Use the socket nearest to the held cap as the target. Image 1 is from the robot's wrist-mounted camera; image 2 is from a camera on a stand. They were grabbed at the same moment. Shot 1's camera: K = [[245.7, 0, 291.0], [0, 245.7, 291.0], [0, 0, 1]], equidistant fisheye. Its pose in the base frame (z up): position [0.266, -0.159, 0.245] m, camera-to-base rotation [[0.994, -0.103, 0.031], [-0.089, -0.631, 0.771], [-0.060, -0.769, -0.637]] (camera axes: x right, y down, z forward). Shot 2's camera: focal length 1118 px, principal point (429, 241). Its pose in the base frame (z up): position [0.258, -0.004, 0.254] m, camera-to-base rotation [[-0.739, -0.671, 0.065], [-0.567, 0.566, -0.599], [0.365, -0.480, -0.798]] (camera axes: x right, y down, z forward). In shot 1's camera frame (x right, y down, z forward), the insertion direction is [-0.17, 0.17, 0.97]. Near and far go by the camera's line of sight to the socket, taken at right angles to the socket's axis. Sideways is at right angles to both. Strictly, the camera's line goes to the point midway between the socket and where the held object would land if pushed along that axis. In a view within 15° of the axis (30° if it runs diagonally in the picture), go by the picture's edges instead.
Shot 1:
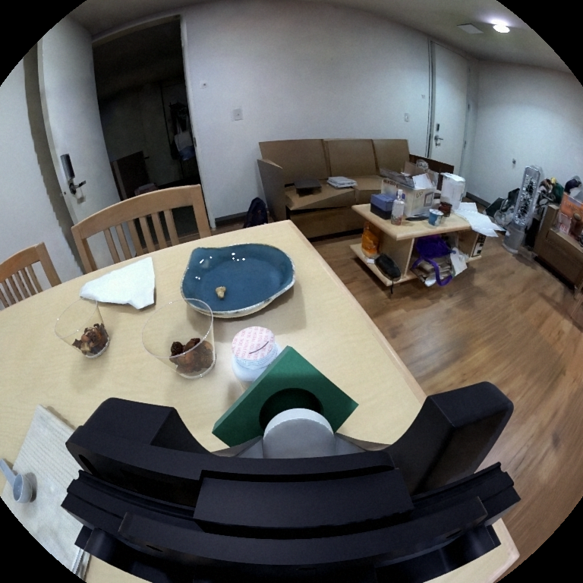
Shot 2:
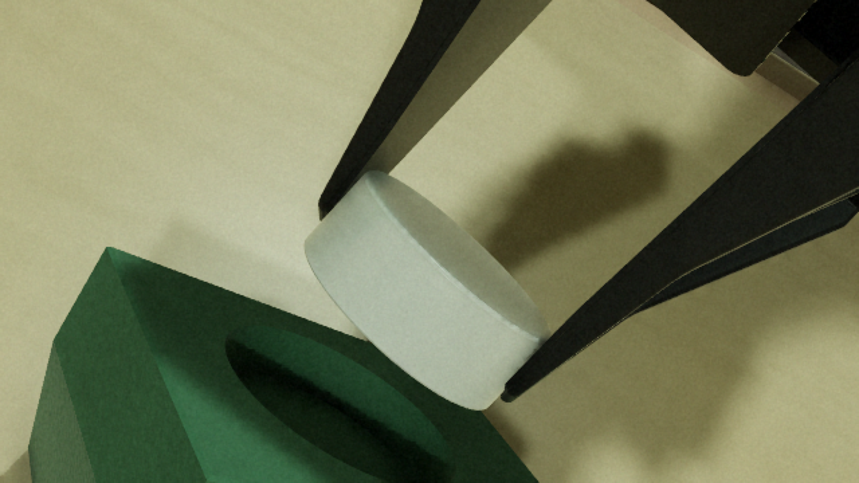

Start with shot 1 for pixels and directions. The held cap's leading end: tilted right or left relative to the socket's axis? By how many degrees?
9.8° right
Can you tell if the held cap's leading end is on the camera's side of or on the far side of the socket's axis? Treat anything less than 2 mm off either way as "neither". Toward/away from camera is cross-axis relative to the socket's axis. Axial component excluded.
far side
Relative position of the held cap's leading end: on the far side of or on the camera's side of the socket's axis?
far side
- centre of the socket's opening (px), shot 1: (292, 419)
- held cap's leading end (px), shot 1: (298, 439)
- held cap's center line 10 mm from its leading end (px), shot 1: (299, 445)
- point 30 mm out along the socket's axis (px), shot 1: (301, 435)
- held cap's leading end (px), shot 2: (398, 320)
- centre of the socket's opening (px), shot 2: (343, 402)
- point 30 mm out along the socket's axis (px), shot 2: (433, 259)
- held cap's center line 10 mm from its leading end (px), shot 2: (435, 280)
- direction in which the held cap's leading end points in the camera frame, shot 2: [-0.66, 0.73, 0.18]
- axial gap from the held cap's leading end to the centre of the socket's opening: 0.015 m
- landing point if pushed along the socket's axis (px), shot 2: (354, 389)
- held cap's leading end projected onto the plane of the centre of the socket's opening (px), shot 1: (294, 430)
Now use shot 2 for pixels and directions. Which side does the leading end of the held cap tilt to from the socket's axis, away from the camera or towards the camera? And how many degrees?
0.1° towards
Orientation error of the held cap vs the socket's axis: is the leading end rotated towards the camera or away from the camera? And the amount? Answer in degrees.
0.1° towards
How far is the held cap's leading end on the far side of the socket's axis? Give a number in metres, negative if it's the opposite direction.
0.009
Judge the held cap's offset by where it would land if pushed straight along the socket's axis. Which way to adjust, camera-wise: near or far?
Near.
